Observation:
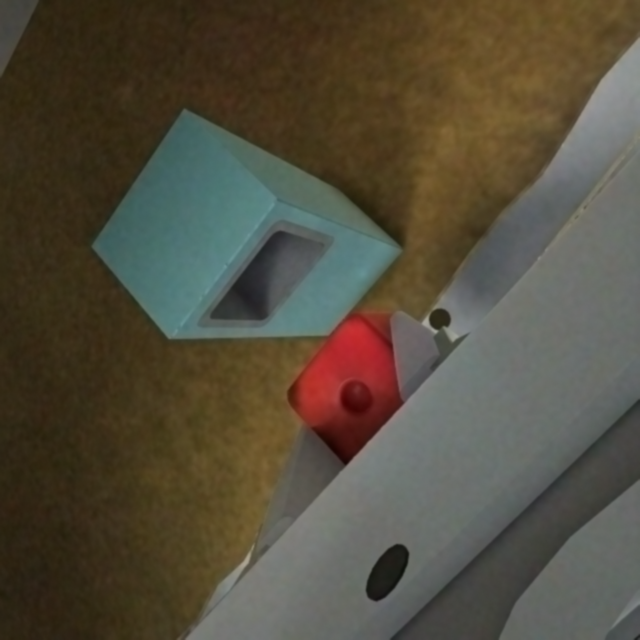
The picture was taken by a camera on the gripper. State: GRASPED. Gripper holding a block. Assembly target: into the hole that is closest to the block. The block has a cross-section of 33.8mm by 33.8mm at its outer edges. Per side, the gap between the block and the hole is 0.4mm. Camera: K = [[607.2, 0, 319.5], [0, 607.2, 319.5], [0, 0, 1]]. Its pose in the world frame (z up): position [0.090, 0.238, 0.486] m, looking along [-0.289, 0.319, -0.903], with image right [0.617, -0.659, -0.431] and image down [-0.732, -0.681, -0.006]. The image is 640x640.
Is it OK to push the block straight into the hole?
Yes. It's lined up and straight, so guide it straight in.

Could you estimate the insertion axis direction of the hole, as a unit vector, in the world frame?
[0.00, 1.00, 0.00]

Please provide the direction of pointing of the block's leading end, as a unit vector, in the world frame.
[-0.02, 1.00, 0.00]

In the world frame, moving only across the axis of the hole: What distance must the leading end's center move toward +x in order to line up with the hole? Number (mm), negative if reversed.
0.0

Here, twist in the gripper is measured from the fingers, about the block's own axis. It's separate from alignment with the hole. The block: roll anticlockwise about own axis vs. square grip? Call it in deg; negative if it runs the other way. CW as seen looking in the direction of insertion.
+5

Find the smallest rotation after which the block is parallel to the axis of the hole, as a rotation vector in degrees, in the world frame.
[0, 0, -1]

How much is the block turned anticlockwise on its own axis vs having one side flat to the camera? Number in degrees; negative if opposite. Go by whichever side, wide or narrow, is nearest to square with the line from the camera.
+19

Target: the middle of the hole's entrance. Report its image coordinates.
(270, 279)

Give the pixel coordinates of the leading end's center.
(338, 350)

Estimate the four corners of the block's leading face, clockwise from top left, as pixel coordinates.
(350, 308), (391, 309), (328, 384), (278, 396)

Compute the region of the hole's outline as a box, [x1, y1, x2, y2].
[206, 228, 327, 320]

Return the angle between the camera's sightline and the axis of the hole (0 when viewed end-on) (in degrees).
65

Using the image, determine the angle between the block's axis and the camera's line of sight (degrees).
75

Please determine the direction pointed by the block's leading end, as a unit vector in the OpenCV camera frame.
[-0.67, -0.67, 0.32]

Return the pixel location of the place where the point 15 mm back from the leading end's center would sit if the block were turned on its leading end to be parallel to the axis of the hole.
(372, 386)
